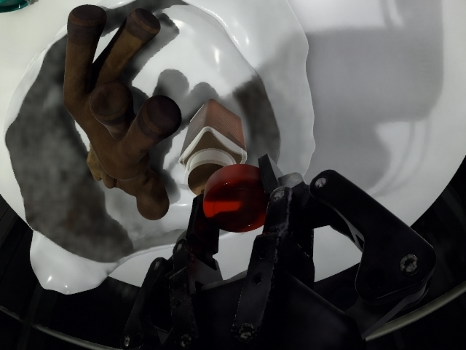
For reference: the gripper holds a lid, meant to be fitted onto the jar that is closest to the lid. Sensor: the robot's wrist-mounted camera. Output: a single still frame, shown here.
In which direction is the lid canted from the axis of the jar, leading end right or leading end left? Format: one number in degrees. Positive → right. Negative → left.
0.7
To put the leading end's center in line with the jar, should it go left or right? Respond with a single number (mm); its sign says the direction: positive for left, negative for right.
18.8
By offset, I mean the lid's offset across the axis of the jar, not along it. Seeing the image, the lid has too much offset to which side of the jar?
The right
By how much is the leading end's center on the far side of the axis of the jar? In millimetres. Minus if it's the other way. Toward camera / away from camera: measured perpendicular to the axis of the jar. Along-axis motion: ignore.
-3.7
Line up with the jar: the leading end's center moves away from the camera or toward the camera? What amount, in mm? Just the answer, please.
Away, 3.7 mm
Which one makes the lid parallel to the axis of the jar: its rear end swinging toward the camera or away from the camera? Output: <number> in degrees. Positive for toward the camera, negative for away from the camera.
-3.2
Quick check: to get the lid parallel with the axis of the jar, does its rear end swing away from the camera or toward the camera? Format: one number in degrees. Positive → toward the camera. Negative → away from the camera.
-3.2
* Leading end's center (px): (239, 193)
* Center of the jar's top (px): (210, 182)
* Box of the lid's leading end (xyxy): [204, 163, 273, 217]
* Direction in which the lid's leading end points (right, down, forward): [-0.02, -0.57, 0.82]
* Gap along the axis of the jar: 14.3 mm
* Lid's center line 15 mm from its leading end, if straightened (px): (240, 210)
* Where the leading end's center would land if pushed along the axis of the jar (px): (238, 178)
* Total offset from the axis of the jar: 19.1 mm
